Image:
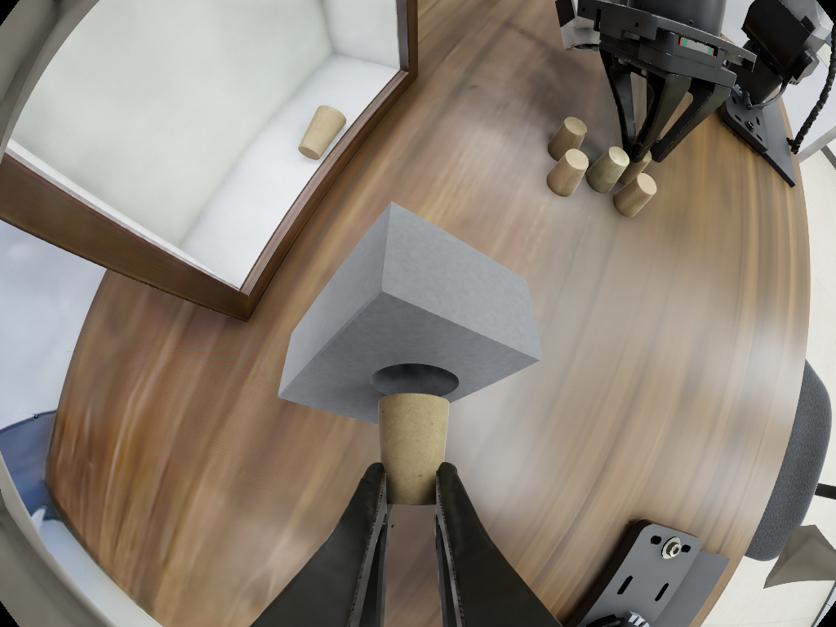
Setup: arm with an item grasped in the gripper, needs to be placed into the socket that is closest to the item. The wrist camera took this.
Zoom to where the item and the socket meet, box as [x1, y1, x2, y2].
[310, 350, 510, 550]
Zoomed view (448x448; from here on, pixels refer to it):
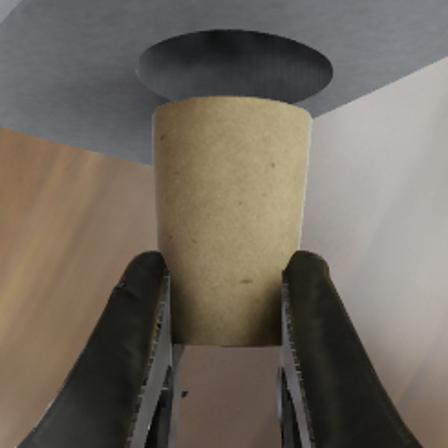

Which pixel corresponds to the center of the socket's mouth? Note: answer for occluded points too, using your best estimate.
(233, 74)

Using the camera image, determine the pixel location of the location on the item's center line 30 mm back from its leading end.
(226, 341)

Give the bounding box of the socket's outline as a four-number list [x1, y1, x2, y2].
[136, 29, 332, 110]

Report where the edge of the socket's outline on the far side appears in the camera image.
(232, 110)

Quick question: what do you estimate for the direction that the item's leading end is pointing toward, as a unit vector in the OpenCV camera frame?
[0.02, -0.87, 0.49]

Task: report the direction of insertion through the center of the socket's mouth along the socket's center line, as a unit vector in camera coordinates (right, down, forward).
[0.02, -0.81, 0.58]

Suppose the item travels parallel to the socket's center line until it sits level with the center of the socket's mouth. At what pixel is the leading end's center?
(232, 83)

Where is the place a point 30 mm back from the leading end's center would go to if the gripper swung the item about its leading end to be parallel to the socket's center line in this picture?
(225, 341)

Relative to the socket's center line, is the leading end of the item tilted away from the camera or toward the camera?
toward

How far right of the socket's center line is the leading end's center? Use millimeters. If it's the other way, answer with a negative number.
-0.2

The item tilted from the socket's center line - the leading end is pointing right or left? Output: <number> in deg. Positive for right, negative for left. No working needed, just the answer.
0

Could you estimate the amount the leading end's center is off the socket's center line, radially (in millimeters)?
3.1 mm
